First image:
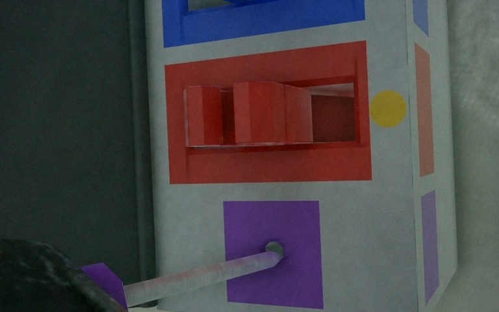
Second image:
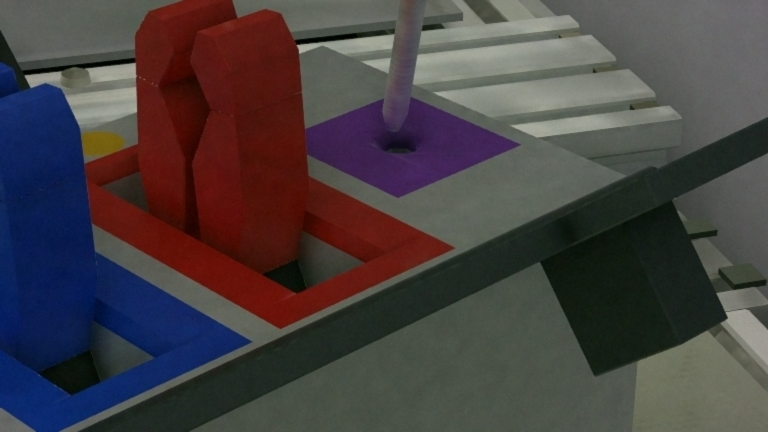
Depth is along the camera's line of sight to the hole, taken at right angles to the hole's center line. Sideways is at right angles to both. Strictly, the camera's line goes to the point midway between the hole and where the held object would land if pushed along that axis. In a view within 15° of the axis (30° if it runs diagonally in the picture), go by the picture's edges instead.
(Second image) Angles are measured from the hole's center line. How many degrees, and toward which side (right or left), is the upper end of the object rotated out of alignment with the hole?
7° to the right
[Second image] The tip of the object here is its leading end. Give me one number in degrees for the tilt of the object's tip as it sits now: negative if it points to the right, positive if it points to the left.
+7°
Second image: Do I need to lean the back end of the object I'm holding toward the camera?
No.
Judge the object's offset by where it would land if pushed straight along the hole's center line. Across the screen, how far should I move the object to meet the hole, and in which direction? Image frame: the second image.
1.4 mm to the right
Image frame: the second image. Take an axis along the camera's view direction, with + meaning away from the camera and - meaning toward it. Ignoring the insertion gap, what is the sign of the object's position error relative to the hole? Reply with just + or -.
+
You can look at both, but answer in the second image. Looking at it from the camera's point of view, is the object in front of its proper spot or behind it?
behind
